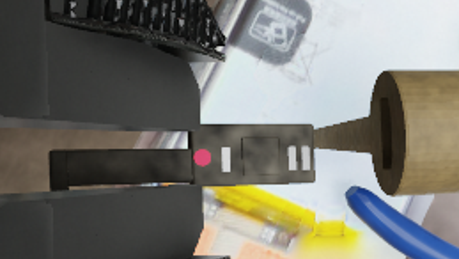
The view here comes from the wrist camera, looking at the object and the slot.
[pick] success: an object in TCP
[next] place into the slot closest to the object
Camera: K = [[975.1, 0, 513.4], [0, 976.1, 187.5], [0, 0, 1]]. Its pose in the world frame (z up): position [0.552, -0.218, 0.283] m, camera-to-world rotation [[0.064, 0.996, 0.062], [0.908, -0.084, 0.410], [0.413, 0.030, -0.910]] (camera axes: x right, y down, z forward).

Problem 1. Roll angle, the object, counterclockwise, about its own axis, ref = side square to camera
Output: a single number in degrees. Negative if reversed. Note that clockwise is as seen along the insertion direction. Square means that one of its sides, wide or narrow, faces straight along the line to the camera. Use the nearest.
+2

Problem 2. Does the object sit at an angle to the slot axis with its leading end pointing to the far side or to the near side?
Far side

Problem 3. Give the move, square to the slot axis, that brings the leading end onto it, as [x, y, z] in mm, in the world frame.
[-3.7, 0.1, 7.6]

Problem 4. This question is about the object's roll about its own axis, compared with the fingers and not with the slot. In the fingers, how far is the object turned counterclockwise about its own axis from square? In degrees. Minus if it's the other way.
+2

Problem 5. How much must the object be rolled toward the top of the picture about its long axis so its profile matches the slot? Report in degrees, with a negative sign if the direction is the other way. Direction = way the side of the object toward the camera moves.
-2

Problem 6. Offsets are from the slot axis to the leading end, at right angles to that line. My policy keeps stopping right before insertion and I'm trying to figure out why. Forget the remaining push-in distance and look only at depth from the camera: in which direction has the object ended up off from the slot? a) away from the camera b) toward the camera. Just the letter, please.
a

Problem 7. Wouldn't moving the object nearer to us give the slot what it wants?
Yes

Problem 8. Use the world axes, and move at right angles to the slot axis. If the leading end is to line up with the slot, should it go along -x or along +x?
-x

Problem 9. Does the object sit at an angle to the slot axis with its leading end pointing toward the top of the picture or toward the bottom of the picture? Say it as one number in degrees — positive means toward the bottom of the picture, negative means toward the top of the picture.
+1
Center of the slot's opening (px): (386, 133)
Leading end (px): (312, 153)
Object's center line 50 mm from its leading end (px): (61, 157)
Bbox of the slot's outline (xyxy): [380, 97, 392, 169]
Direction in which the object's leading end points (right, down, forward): [0.86, -0.03, 0.52]
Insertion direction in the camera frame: [0.91, -0.05, 0.41]
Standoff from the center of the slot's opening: 0.0146 m
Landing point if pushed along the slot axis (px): (377, 151)
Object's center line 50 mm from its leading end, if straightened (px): (59, 163)
